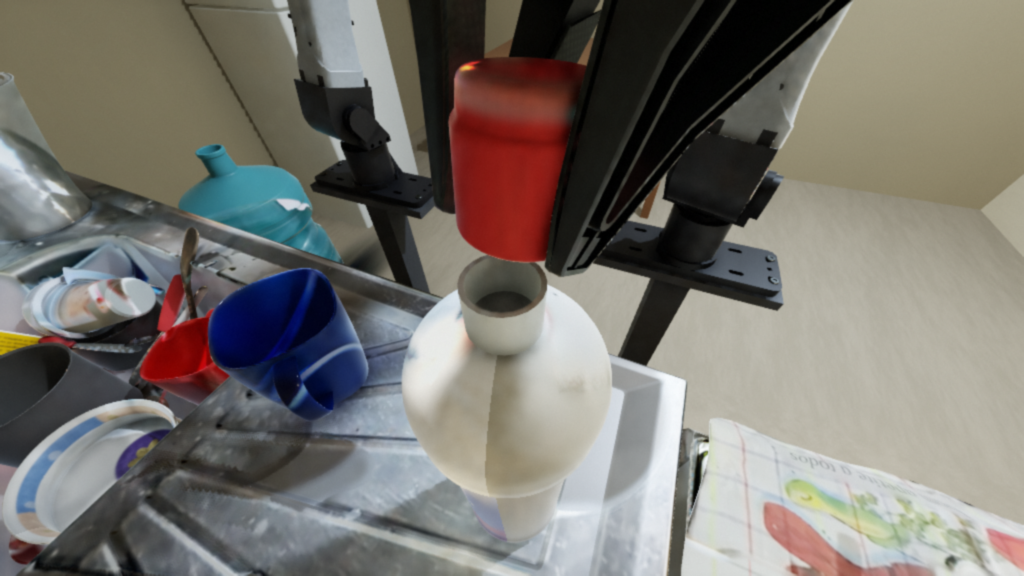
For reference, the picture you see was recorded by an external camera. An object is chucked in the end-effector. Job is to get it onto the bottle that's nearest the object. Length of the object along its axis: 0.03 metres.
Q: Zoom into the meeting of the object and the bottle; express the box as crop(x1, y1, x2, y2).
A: crop(270, 0, 700, 430)
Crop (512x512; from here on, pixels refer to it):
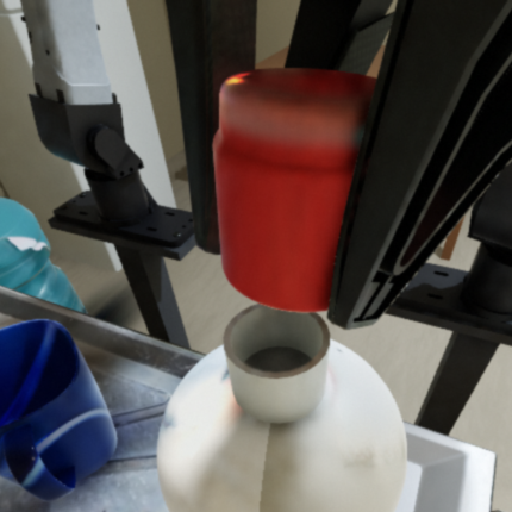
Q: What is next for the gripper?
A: Swing the object's top 4° left and 4° toward the camera, pivoting on its bottom. Move the object 4.7 mm left and 2.6 mm toward the camera. Then slide it straight on.
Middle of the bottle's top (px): (276, 335)
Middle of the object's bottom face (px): (299, 269)
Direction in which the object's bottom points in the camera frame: [-0.05, 0.73, 0.69]
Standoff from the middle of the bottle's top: 15.0 mm
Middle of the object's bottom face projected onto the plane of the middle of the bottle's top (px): (298, 326)
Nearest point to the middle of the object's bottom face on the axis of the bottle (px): (273, 278)
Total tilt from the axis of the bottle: 6°
